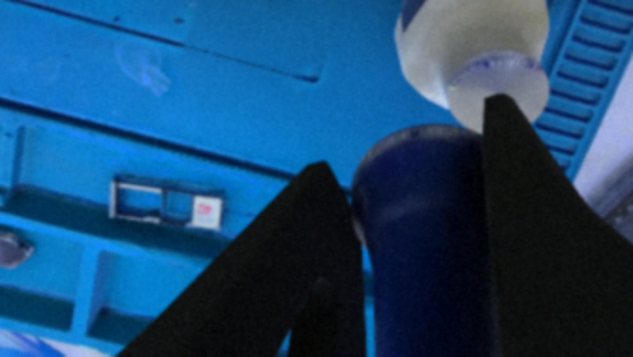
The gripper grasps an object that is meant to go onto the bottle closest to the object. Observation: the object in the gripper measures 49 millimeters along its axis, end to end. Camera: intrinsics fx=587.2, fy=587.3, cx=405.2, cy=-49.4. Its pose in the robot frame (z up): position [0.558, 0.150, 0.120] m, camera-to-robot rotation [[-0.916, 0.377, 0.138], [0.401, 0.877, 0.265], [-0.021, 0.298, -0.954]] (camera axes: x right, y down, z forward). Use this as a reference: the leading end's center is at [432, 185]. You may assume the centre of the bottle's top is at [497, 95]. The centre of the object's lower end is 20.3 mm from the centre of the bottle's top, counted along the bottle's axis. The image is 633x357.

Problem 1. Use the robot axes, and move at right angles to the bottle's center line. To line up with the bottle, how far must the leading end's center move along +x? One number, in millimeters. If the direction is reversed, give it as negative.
-11.9
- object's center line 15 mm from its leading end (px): [436, 270]
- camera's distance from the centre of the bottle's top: 10.6 cm

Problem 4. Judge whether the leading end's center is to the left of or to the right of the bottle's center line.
left

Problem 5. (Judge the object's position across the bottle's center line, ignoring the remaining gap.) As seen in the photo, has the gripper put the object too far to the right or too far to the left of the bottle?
It has put it too far to the left.

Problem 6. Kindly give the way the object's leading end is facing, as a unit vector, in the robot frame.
[0.01, 0.00, -1.00]

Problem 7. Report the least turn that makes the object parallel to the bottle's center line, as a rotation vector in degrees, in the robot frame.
[0, 1, 0]
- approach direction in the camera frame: [0.02, -0.30, 0.95]

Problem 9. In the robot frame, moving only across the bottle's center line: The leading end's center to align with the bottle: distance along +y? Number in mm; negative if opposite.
2.4

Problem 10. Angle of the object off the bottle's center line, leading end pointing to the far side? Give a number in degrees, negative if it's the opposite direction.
0

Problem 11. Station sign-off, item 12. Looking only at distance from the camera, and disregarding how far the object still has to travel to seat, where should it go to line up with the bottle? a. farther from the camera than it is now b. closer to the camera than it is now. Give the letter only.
b

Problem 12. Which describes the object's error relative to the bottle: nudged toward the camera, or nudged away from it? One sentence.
It's nudged away from the camera.
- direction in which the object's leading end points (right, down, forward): [0.01, -0.29, 0.96]

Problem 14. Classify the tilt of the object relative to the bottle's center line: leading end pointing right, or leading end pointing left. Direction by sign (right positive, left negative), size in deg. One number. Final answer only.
-1

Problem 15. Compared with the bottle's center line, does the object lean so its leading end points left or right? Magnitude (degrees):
1° left
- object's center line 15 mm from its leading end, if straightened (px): [434, 271]
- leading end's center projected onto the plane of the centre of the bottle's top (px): [429, 107]
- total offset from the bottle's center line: 12.1 mm
